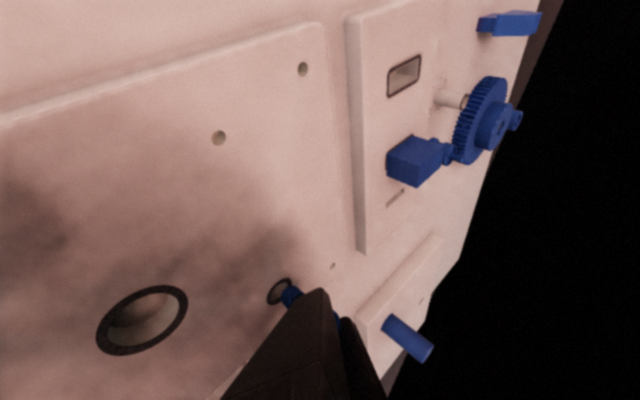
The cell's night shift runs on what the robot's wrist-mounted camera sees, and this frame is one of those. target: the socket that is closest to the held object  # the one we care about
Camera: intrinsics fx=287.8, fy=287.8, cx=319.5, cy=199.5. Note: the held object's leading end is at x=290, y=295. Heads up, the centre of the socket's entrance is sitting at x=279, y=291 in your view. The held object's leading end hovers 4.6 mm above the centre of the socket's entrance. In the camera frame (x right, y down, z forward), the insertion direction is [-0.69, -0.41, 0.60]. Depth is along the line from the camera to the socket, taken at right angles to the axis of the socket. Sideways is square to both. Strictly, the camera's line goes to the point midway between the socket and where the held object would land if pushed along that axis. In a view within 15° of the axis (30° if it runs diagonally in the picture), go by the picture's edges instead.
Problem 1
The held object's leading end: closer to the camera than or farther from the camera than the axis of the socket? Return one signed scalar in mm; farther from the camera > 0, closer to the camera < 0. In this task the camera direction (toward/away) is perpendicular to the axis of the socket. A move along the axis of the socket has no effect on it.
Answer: 0.0
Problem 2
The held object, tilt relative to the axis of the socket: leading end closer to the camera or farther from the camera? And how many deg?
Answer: 27.4° farther
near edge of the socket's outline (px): x=275, y=287
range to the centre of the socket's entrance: 12.3 cm
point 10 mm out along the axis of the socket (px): x=295, y=307
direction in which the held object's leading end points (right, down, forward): [-0.46, -0.10, 0.88]
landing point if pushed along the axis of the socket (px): x=283, y=288
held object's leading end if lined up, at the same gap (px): x=286, y=298
